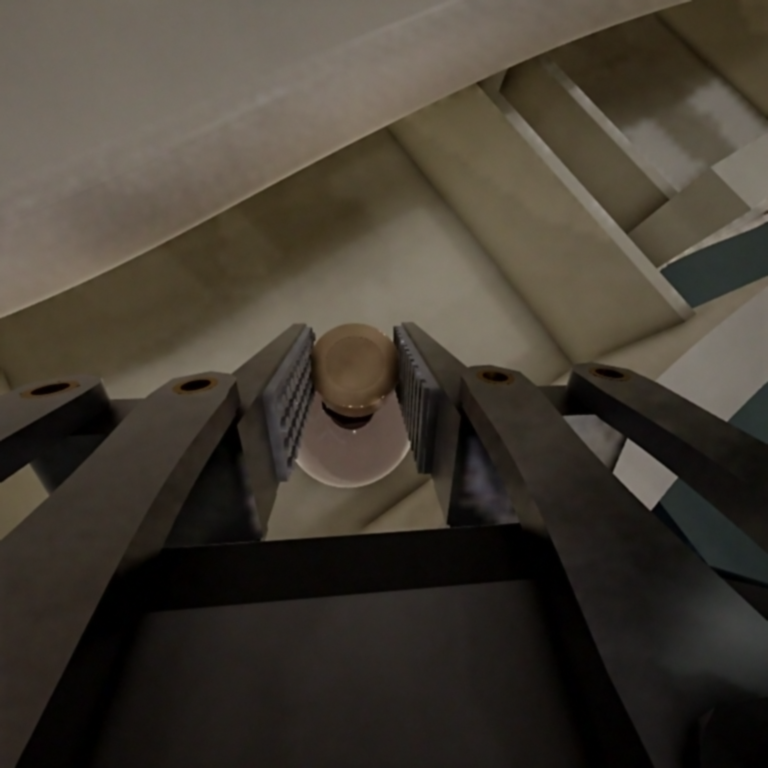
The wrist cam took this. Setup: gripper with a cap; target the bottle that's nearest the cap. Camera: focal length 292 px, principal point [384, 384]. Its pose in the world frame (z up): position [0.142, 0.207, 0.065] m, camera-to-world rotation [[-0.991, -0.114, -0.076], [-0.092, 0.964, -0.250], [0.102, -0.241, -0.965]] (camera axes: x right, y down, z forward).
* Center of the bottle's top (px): [351, 393]
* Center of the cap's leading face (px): [356, 377]
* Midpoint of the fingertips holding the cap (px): [355, 356]
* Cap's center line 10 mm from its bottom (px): [355, 368]
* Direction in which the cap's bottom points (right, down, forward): [-0.07, 0.31, 0.95]
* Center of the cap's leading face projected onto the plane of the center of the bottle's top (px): [356, 380]
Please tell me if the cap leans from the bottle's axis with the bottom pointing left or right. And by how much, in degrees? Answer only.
2 degrees right
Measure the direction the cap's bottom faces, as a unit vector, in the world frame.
[-0.04, 0.07, -1.00]
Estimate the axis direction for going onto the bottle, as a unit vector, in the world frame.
[0.00, 0.00, -1.00]
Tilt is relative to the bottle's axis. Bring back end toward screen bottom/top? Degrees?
Toward screen bottom, 4°
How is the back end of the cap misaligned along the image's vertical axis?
Tilted up
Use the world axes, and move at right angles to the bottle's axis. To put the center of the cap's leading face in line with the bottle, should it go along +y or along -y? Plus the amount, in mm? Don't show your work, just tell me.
5.1 mm +y
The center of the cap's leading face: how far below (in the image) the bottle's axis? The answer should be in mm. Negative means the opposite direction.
-4.9
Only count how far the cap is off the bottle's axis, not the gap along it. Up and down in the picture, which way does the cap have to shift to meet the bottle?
Down
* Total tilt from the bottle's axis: 4 degrees
